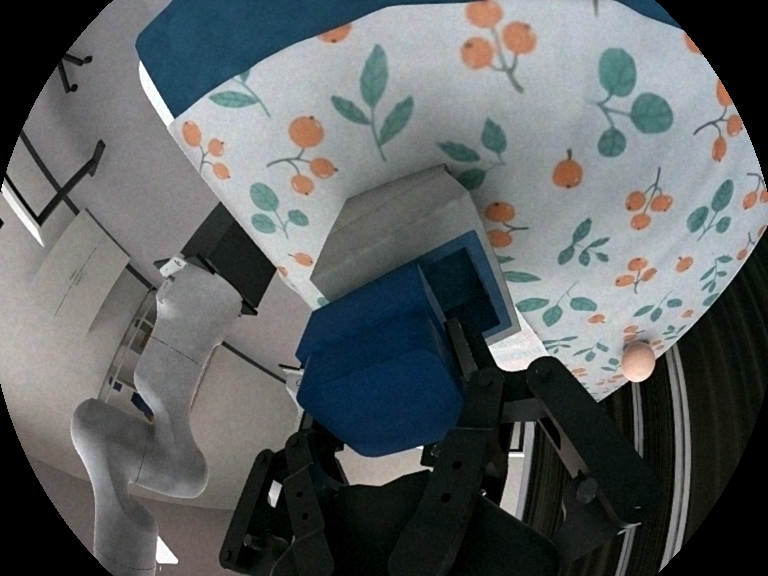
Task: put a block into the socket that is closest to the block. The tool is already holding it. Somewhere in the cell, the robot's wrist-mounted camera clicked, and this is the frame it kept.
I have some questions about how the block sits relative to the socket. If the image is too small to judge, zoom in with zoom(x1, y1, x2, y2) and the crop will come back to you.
zoom(150, 110, 530, 490)
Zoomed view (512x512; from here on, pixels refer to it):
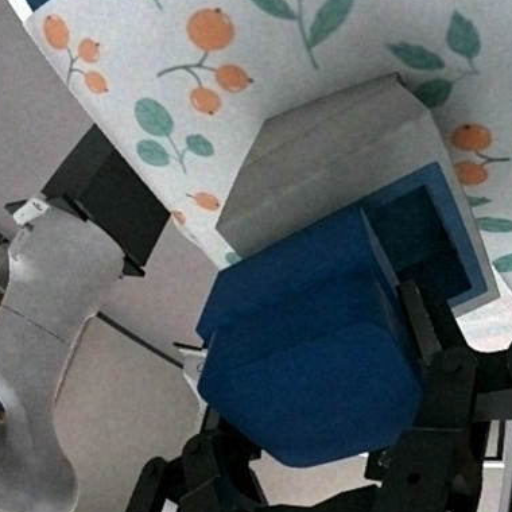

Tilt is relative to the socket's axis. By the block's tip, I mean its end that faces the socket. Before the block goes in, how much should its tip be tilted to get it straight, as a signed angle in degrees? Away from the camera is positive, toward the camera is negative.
-7°

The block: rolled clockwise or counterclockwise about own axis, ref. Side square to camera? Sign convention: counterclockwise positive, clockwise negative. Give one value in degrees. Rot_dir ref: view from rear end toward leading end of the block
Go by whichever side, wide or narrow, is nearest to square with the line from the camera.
+27

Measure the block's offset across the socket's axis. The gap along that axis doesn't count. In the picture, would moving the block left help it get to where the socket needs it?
No

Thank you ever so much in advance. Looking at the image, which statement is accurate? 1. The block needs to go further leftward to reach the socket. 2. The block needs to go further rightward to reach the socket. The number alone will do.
2
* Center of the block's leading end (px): [322, 297]
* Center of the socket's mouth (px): [387, 273]
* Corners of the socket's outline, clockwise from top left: [285, 253], [427, 182], [473, 288], [356, 338]
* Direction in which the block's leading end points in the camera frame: [0.00, -0.46, 0.89]
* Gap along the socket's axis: 10.8 mm
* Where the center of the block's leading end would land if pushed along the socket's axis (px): [321, 280]
